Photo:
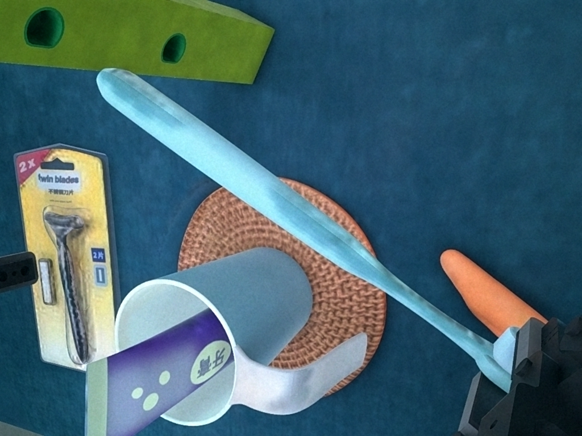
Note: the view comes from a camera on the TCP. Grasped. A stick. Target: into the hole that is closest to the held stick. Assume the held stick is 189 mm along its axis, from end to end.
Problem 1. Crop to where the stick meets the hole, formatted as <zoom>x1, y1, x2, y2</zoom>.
<zoom>0, 0, 280, 280</zoom>
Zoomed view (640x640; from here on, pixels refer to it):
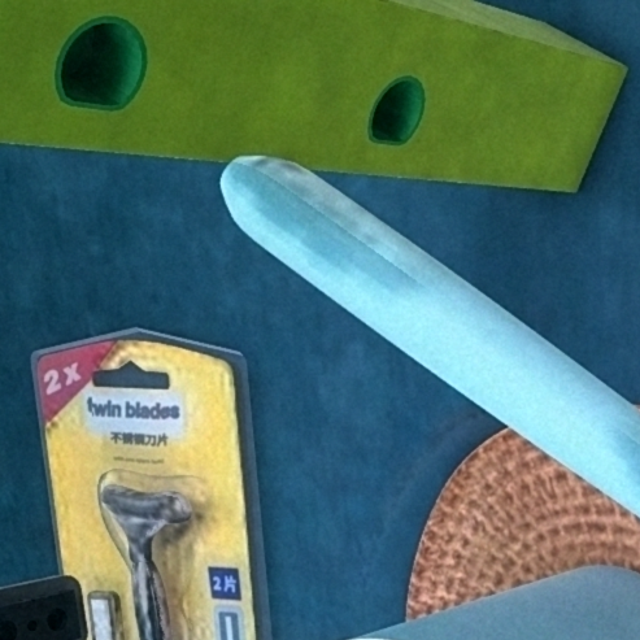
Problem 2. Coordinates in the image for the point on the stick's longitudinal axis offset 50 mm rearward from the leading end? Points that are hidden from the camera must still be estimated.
(482, 352)
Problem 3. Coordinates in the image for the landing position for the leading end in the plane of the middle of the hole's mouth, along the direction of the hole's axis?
(110, 93)
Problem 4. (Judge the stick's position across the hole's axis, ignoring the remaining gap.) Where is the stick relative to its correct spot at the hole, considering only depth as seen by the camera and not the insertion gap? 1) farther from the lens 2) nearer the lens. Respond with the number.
1
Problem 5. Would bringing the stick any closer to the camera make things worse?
No
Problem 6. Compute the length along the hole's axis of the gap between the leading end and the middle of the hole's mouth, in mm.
29.7 mm
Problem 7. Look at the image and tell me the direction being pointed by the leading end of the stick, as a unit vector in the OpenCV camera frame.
[-0.80, -0.58, 0.13]
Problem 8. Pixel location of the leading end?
(235, 174)
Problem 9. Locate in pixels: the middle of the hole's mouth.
(102, 68)
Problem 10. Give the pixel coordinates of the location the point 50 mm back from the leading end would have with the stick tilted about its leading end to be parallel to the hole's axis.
(473, 325)
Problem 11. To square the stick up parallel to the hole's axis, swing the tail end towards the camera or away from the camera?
towards
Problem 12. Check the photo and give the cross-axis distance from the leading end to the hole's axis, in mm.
4.8 mm
